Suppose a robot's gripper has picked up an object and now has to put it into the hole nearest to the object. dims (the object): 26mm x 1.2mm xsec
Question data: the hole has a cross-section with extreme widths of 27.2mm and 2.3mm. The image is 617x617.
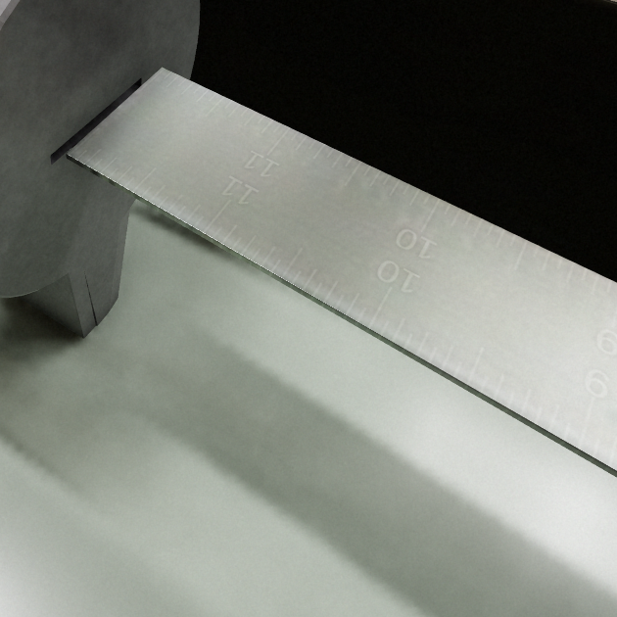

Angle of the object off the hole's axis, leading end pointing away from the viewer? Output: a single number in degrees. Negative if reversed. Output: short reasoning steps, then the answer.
If it were straight, the object would be seen about 63° from end-on
It's seen about 61° from end-on
Its back end leans 63 - 61 = 2° toward the viewer, so its leading end points away from the viewer
So: 2
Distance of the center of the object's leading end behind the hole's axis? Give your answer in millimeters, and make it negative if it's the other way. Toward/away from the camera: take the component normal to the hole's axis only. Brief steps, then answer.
Leading end at (116, 109), hole at (99, 118)
Gap along the axis ≈ 5.4 mm
Pushed straight in, it lands at (91, 97)
Its miss has a component of 16.3 px toward the viewer
Scale that way ≈ 2.71 px/mm
Offset = 16.3 / 2.71 = 6.0 mm
So: -6.0
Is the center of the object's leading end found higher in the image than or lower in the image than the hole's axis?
Higher
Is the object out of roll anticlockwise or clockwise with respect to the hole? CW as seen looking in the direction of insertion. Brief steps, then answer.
Across its leading end, its midline runs from (65, 156) to (161, 68)
Matched to the hole, that would run from (64, 150) to (161, 74)
So it's rolled about 6° anticlockwise
So: Anticlockwise
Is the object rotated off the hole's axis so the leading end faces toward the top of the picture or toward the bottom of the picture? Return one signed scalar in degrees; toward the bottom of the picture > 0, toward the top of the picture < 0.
-2
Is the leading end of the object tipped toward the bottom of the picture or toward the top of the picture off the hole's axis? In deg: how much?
2° up
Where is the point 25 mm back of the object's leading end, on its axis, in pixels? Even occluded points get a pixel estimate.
(242, 175)
